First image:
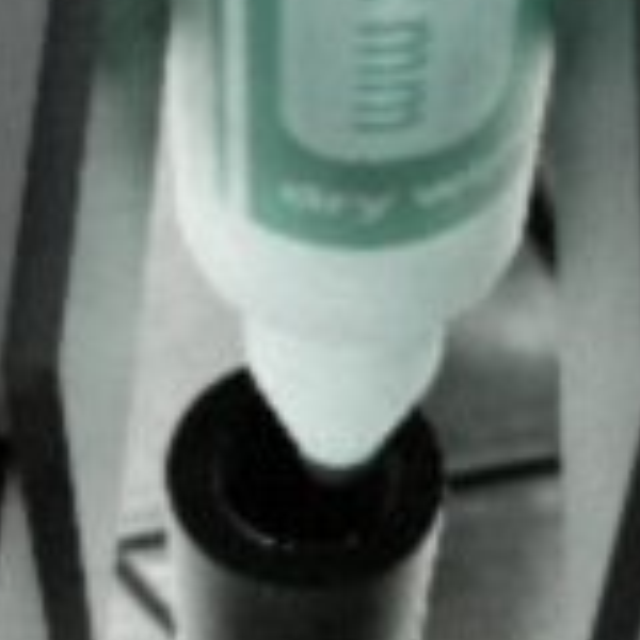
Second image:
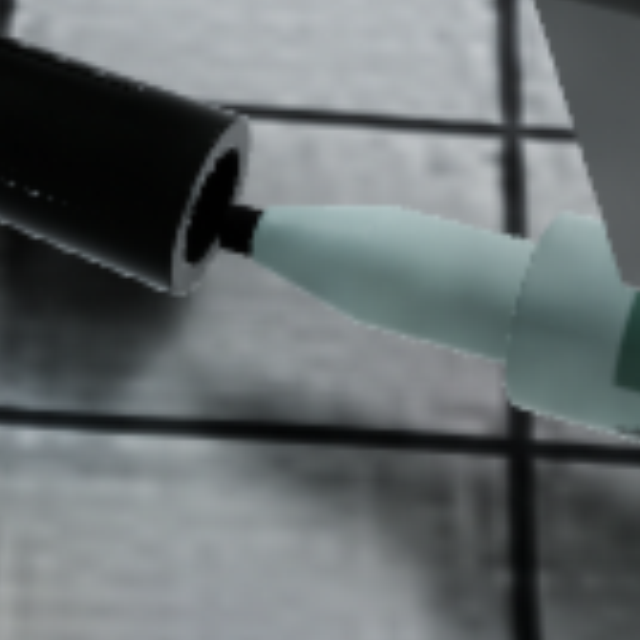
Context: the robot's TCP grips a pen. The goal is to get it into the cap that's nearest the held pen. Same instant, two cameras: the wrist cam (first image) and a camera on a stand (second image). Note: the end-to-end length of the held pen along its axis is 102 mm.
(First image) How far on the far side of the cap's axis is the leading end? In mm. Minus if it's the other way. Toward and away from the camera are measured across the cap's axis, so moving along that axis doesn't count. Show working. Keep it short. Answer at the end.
The first image: leading end at (337, 452), cap at (305, 467)
The second image: leading end at (227, 225), cap at (212, 206)
Let g be the gap along the axis, d the offset away from the first image's camera, and s the offset to the right in the first image
s ≈ 1.7 mm
In the first image it looks 0.9 mm out along the axis: 0.54 g + 0.84 d - 0.01 s = 0.9
In the second image it looks 1.7 mm out along the axis: 0.97 g + 0.18 d - 0.18 s = 1.7
Solving: g = 2.1 mm, d = -0.3 mm
Answer: -0.3

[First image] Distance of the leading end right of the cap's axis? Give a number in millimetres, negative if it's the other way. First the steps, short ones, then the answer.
Leading end at (337, 452), cap at (305, 467)
Gap along the axis ≈ 2.2 mm
Pushed straight in, it lands at (335, 473)
Its miss has a component of 30.3 px right
Scale that way ≈ 17.89 px/mm
Offset = 30.3 / 17.89 = 1.7 mm
Answer: 1.7

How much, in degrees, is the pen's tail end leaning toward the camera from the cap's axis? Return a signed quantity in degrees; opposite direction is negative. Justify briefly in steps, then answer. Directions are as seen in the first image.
If it were straight, the pen would be seen about 33° from end-on
It's seen about 26° from end-on
Its tail end leans 33 - 26 = 7° toward the camera, so its leading end points away from the camera
Answer: 7
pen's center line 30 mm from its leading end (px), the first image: (352, 163)
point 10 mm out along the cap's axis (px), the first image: (311, 365)
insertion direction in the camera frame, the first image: [0.00, 0.55, 0.83]
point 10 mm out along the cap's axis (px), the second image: (322, 248)
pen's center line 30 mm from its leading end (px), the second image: (573, 317)
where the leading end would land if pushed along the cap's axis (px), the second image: (203, 216)

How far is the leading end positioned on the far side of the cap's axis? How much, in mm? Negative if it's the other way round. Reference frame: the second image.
-1.4
